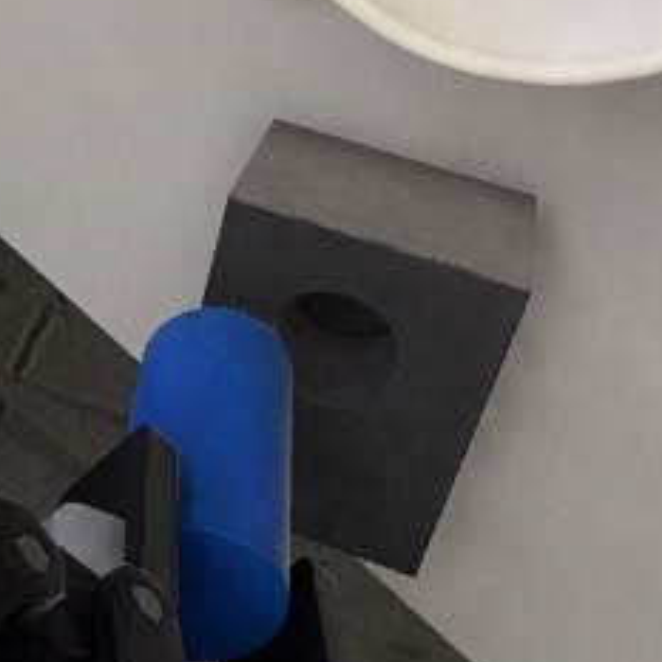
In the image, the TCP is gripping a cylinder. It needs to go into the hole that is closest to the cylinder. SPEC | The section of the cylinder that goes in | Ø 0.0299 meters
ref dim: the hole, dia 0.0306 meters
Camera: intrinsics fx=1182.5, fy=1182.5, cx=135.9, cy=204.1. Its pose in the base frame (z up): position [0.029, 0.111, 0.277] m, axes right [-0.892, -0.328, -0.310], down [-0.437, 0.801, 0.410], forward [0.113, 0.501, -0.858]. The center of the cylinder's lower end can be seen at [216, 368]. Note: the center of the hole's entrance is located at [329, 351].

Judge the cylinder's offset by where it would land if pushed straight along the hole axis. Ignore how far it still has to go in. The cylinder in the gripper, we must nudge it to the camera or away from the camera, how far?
Away from the camera, 8.6 mm.
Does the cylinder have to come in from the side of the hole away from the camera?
No
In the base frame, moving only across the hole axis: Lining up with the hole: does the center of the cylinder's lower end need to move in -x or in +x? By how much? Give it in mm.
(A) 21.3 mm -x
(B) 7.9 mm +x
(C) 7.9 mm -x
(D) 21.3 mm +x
A
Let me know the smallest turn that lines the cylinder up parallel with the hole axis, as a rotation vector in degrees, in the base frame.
[0, 12, 0]
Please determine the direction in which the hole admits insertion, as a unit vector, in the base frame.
[0.00, 0.00, -1.00]
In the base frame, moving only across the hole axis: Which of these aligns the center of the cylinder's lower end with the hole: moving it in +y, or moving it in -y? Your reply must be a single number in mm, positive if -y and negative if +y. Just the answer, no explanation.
-6.7
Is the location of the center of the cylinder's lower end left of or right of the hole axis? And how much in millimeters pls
20.7 mm left
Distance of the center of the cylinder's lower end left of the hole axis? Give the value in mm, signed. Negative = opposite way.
+20.7
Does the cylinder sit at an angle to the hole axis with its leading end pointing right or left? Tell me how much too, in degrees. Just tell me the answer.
12° left
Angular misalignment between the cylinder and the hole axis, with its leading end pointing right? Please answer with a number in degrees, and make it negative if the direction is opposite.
-12
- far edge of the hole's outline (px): [308, 402]
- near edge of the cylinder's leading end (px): [238, 309]
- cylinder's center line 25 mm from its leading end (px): [208, 451]
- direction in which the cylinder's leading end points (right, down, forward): [0.12, -0.49, 0.87]
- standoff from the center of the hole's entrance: 34.8 mm
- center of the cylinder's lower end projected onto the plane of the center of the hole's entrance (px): [255, 285]
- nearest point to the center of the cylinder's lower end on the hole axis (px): [300, 441]
